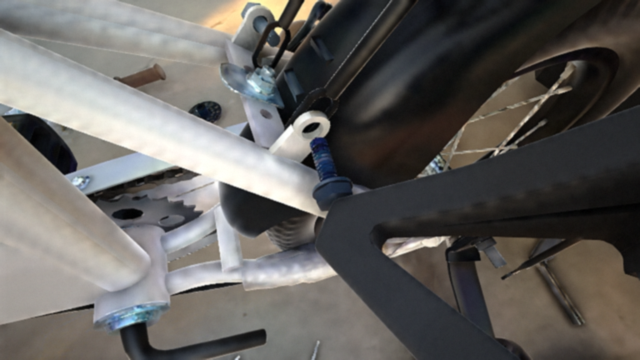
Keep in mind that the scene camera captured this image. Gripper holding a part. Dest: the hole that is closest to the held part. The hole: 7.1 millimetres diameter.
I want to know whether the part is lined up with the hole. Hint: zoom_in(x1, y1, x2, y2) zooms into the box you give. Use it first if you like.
zoom_in(270, 110, 380, 220)
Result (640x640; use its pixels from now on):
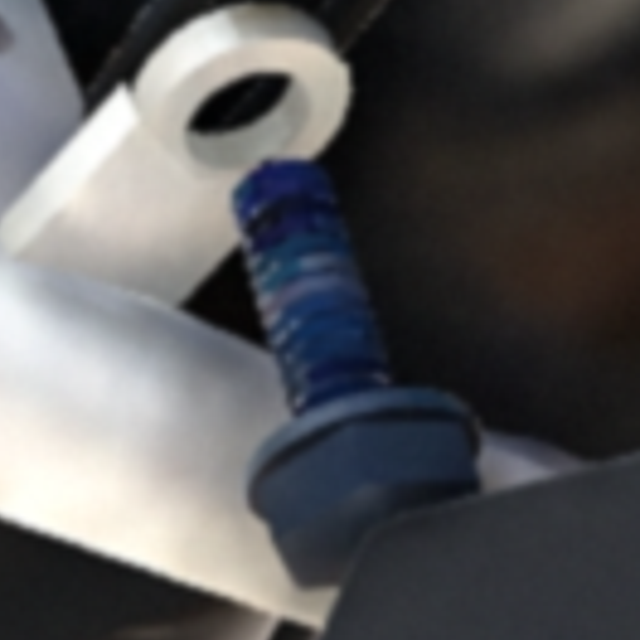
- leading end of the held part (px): [280, 194]
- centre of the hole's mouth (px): [249, 121]
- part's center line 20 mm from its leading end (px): [375, 507]
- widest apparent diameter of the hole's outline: 131 px
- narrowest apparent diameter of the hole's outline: 85 px
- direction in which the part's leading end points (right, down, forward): [-0.23, -0.83, 0.51]

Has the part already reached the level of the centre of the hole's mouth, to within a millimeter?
no
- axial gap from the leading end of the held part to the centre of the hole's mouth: 3.7 mm
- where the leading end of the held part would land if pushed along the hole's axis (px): [257, 147]
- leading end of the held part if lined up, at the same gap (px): [273, 170]

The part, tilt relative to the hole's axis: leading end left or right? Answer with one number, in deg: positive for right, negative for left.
8

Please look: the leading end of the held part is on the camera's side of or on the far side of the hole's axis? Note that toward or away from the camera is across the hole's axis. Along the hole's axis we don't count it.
far side

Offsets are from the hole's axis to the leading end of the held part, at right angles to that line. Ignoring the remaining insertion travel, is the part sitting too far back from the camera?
Yes.
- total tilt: 8°
